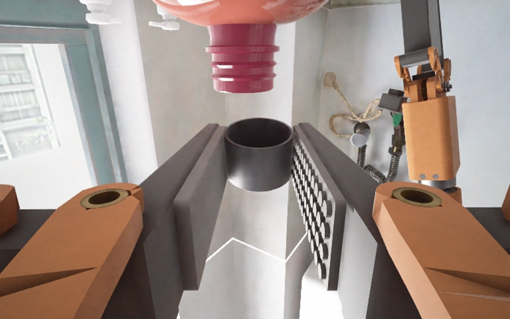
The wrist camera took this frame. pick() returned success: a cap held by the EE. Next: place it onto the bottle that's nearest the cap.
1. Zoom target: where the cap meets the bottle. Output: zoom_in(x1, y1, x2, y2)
zoom_in(150, 30, 350, 230)
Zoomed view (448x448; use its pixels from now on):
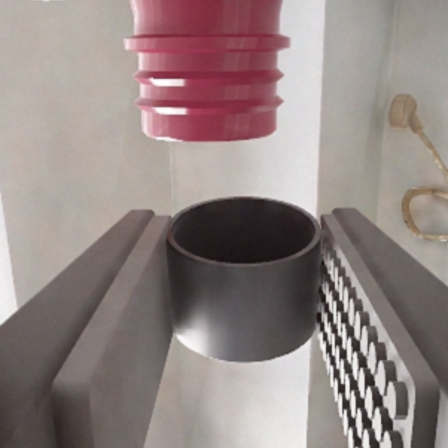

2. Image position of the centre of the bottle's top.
(210, 132)

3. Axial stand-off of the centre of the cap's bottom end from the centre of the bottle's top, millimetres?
14.4 mm

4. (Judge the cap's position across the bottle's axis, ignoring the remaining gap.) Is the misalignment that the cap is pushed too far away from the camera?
No

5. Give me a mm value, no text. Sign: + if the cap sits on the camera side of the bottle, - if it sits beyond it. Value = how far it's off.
6.9

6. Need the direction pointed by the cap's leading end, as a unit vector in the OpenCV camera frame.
[0.00, -0.85, -0.53]

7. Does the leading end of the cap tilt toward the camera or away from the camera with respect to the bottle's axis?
toward

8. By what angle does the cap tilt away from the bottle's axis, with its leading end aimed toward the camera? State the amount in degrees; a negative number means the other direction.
11

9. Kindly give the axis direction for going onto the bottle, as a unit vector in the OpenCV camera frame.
[-0.01, -0.93, -0.36]

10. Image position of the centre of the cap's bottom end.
(243, 227)

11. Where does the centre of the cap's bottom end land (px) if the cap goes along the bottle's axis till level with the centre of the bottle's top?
(243, 138)
